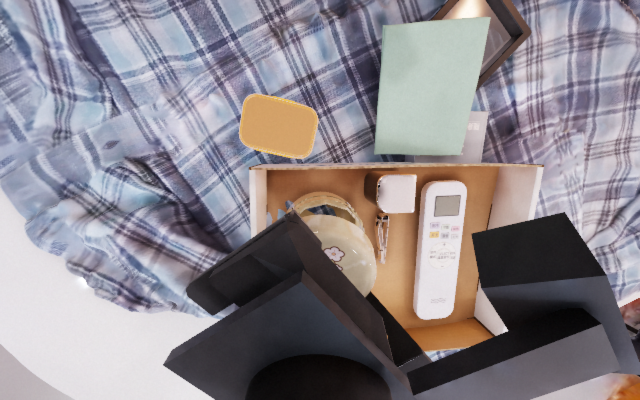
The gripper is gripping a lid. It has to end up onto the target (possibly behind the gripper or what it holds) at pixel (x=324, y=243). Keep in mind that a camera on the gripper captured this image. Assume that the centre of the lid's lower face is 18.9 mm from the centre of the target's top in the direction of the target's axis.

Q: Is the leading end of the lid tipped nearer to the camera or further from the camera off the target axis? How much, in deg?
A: Nearer, 12°
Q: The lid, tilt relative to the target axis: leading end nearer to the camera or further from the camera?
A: Nearer
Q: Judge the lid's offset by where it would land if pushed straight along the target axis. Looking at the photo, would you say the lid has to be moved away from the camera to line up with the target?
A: No
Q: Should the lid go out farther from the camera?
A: No
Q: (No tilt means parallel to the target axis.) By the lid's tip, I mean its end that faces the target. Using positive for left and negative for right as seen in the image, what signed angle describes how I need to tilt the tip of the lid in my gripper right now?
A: 14°
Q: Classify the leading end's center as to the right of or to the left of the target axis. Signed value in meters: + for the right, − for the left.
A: -0.004
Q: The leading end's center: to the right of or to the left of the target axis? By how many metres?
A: Left, 0.004 m
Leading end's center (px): (323,258)
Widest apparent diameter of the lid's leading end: 101 px
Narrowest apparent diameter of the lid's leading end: 79 px
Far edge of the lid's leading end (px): (334,293)
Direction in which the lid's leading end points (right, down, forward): [0.10, -0.45, 0.89]
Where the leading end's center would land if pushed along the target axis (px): (320,247)
